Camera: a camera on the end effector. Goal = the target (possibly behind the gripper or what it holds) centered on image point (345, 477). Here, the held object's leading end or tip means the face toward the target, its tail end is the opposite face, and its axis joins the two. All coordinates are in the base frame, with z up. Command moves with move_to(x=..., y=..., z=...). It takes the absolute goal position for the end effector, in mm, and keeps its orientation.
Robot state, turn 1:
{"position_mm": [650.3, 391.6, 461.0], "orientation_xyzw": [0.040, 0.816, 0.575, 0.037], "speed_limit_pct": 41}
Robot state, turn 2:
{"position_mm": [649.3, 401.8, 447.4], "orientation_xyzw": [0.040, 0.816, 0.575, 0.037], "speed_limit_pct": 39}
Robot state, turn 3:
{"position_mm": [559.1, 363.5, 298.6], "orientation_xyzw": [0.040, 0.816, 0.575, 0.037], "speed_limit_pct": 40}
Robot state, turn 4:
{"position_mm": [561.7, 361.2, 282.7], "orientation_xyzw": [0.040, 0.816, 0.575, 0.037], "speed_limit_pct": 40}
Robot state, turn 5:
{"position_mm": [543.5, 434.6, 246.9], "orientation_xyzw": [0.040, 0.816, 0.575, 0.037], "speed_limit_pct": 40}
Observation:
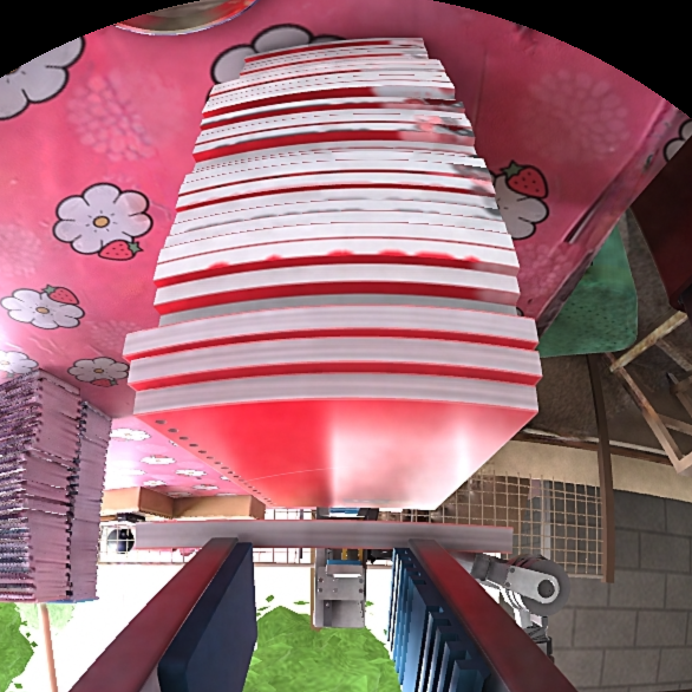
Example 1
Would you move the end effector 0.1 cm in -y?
move_to(x=543.5, y=433.6, z=246.9)
